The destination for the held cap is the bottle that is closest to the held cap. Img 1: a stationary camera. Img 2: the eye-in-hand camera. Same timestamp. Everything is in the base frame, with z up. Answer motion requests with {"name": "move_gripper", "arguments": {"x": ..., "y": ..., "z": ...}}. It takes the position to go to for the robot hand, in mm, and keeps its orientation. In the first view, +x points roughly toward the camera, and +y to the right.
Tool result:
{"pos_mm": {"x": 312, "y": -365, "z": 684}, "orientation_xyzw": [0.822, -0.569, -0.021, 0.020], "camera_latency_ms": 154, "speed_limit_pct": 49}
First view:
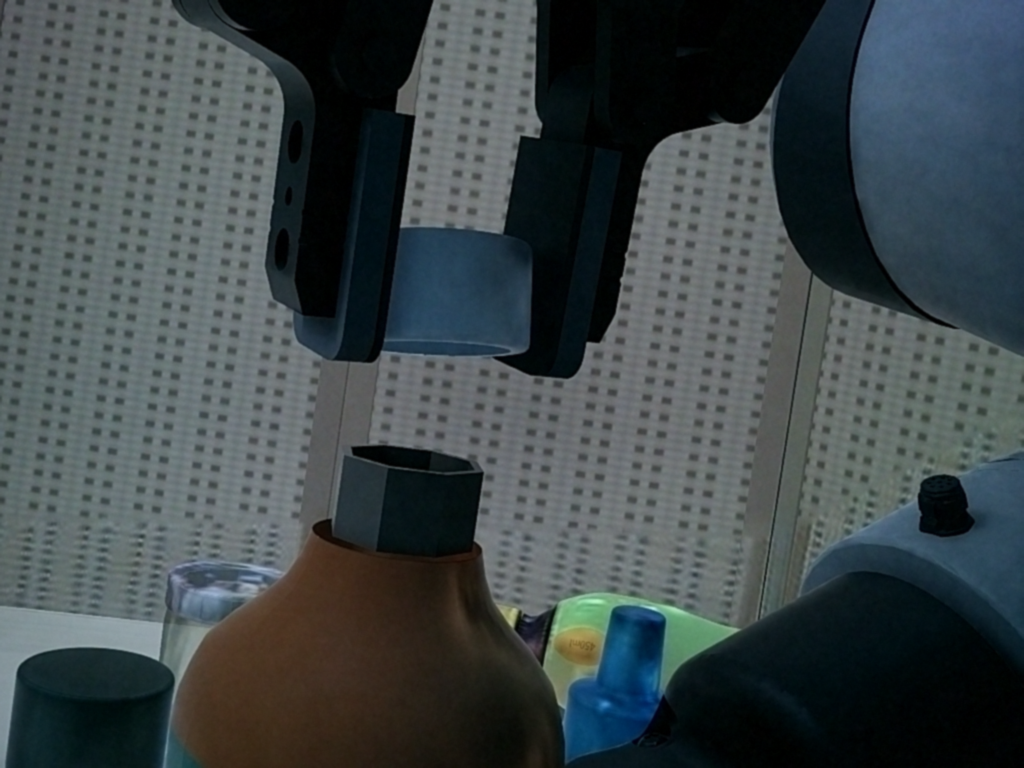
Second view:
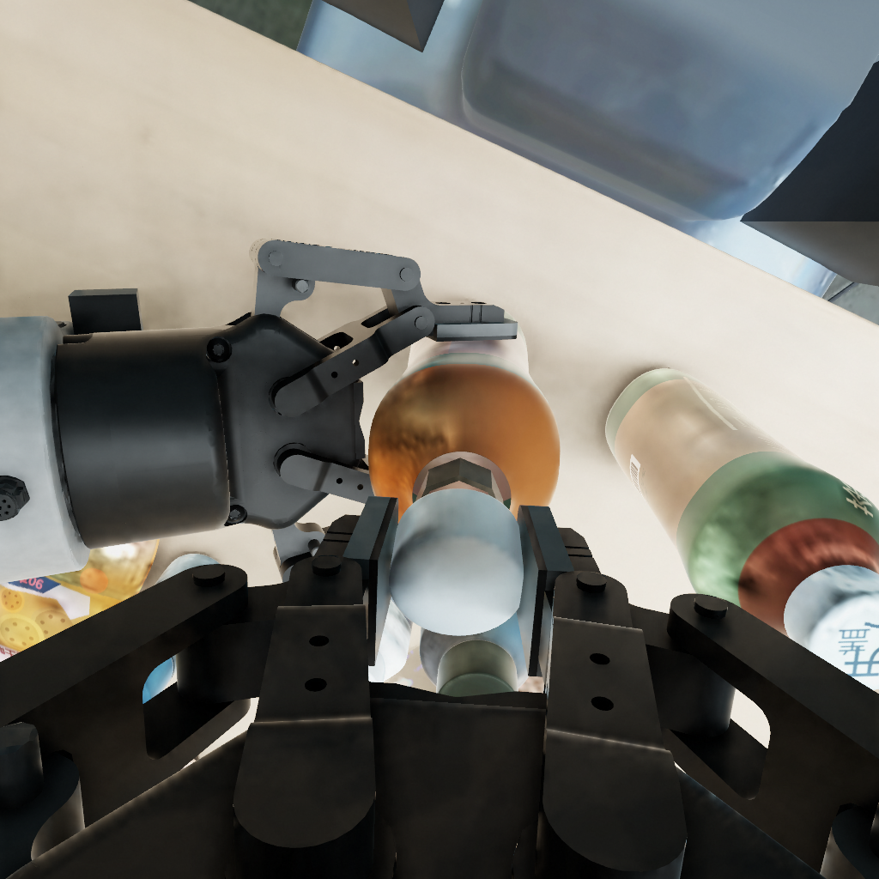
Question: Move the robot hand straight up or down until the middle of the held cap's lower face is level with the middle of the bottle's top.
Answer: {"name": "move_gripper", "arguments": {"x": 312, "y": -365, "z": 665}}
